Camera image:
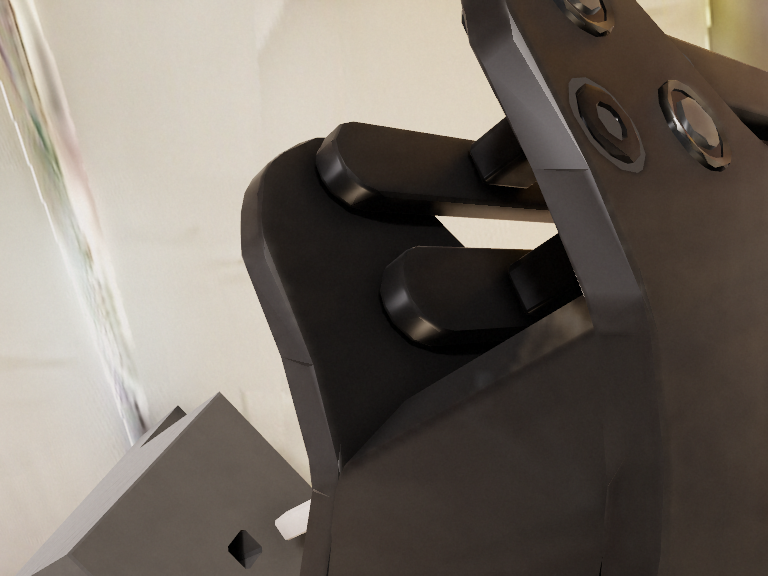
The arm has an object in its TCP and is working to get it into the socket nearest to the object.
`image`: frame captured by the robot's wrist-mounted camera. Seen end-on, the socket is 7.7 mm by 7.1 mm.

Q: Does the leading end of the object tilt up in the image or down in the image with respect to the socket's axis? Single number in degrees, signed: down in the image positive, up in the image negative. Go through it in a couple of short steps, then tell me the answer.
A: Leading end at x=287, y=526
10 mm back along its center line: x=308, y=515
If it were straight, that would be at x=310, y=515
The difference has a component of 1.0 px up in the image
At about 4.57 px/mm, that's 1.0 / 4.57 = 0.2 mm
Its tail end leans asin(0.2 / 10) = 1° that way, so its leading end points down in the image
=> 1
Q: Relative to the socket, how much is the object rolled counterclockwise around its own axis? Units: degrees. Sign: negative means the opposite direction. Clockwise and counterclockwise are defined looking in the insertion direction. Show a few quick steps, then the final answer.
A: Across its leading end, its midline runs from x=280, y=516 to x=293, y=535
Matched to the socket, that would run from x=279, y=517 to x=295, y=534
So it's rolled about 13° clockwise
=> -13
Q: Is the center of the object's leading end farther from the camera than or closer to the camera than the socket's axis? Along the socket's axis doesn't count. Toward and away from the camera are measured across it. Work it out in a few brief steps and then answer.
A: Leading end at x=287, y=526, socket at x=245, y=549
Gap along the axis ≈ 17.6 mm
Pushed straight in, it lands at x=249, y=542
Its miss has a component of 6.7 px farther from the camera
Scale that way ≈ 3.62 px/mm
Offset = 6.7 / 3.62 = 1.9 mm
=> Farther
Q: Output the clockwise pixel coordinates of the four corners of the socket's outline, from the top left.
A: x=242, y=527, x=264, y=549, x=247, y=571, x=225, y=549
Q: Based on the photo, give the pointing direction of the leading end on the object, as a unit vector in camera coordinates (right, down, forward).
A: [-0.56, 0.43, 0.71]
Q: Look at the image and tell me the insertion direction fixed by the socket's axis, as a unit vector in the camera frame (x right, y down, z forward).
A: [-0.59, 0.41, 0.69]
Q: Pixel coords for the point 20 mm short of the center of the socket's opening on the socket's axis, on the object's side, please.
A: x=288, y=530
